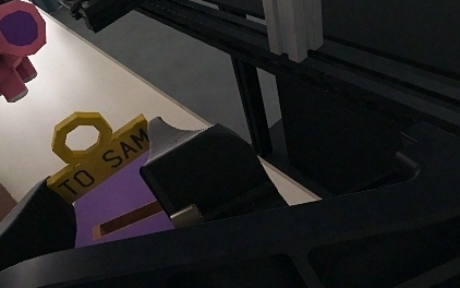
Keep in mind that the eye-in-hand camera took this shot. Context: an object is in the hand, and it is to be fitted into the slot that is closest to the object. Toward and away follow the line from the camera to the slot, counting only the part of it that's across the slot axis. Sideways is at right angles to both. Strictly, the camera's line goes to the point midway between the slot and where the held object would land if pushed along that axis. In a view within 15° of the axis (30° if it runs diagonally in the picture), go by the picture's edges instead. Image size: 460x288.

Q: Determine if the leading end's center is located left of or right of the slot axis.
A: left
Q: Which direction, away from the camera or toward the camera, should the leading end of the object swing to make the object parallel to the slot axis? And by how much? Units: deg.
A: 1° toward
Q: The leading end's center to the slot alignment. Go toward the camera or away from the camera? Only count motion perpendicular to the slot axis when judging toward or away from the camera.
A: toward
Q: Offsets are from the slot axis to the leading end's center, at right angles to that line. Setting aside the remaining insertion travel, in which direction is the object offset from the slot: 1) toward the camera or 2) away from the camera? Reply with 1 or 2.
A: 2
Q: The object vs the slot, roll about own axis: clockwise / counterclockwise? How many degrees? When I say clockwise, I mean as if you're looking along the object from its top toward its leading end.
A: 9° counterclockwise
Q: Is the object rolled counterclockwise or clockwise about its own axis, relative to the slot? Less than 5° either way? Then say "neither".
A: counterclockwise
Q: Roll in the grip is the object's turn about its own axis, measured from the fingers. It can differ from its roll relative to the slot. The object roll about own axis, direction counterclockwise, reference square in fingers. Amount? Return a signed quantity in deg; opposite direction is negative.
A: +8
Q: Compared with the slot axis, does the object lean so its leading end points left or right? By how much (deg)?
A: 7° right
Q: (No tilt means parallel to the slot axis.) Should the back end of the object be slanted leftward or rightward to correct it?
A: It should be slanted rightward.
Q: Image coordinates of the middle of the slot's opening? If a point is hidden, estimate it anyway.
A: x=149, y=209
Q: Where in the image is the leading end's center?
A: x=114, y=170
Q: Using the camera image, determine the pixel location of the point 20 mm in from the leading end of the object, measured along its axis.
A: x=89, y=145
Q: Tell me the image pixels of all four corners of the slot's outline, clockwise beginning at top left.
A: x=99, y=225, x=198, y=182, x=202, y=193, x=100, y=236
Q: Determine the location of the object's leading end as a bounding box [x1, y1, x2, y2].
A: [67, 135, 162, 206]
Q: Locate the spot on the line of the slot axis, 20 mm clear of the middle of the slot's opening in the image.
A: x=134, y=185
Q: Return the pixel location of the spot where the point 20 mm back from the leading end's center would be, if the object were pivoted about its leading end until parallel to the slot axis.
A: x=94, y=142
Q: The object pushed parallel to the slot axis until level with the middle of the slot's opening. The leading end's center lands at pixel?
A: x=137, y=205
